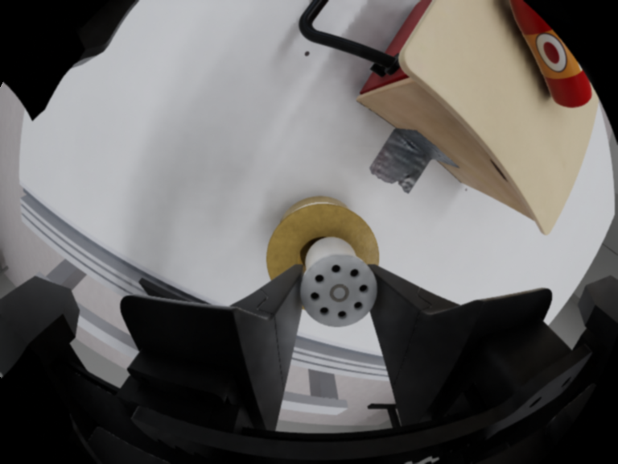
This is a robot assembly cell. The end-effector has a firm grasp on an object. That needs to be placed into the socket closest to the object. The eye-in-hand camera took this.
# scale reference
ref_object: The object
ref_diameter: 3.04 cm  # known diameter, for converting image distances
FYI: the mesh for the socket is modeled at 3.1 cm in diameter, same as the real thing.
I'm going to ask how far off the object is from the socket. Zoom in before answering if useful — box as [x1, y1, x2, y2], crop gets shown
[280, 190, 390, 300]
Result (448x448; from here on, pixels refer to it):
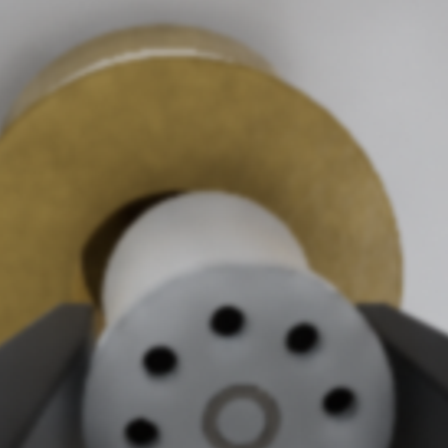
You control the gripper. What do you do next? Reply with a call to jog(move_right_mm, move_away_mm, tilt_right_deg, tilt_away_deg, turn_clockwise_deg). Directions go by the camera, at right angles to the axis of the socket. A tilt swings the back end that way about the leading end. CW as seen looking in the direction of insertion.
jog(-4.5, -0.1, 0, 3, 0)
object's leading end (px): [206, 292]
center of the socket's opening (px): [175, 293]
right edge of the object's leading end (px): [305, 271]
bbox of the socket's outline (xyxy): [73, 191, 277, 389]
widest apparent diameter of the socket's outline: 205 px
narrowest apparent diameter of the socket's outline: 197 px
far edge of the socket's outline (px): [194, 387]
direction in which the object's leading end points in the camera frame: [0.03, -0.09, 1.00]
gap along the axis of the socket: 2 mm
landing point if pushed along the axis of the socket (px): [205, 288]
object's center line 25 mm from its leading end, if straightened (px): [220, 347]
